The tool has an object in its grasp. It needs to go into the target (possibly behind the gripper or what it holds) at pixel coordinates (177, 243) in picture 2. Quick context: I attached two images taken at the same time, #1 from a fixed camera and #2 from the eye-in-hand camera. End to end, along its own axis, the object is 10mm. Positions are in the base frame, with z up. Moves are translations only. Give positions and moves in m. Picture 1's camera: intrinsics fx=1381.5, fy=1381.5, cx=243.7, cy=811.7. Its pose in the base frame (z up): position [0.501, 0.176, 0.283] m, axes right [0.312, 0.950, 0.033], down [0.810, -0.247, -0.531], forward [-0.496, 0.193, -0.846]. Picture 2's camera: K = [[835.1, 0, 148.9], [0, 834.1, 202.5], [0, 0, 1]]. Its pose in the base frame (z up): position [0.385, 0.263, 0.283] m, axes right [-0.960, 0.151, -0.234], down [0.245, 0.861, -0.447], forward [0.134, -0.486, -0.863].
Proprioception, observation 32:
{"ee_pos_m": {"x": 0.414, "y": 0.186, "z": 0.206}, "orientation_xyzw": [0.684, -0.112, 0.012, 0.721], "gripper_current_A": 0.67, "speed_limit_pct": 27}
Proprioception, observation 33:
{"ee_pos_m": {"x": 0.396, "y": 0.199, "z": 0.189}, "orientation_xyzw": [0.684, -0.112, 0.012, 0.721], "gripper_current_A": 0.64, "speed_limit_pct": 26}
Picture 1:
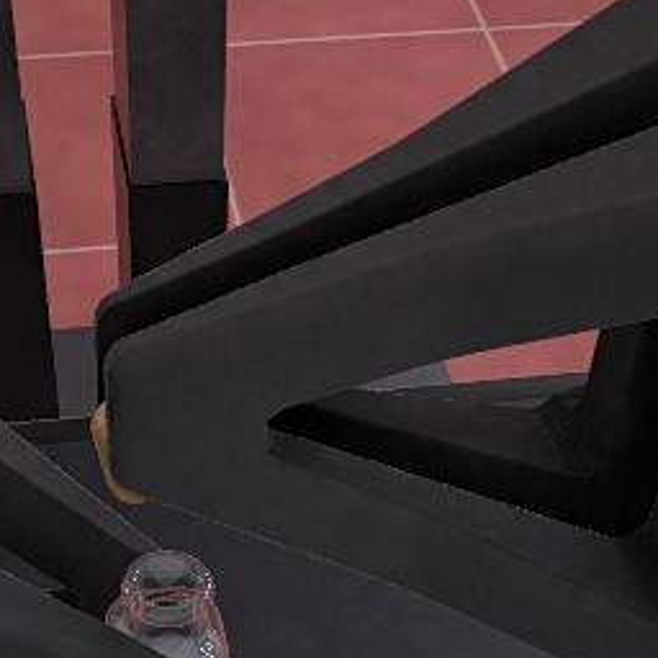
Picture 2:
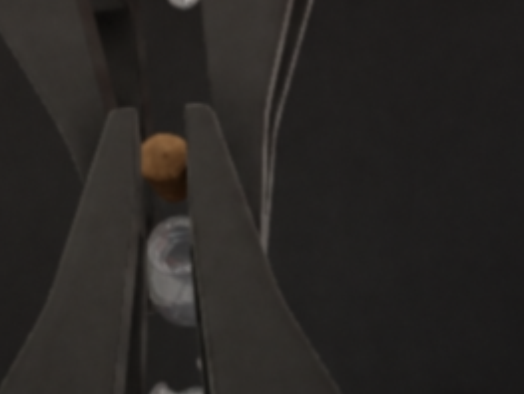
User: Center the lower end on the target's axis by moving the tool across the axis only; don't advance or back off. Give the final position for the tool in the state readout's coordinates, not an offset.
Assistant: {"x": 0.399, "y": 0.202, "z": 0.189}
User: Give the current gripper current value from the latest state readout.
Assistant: 0.64 A
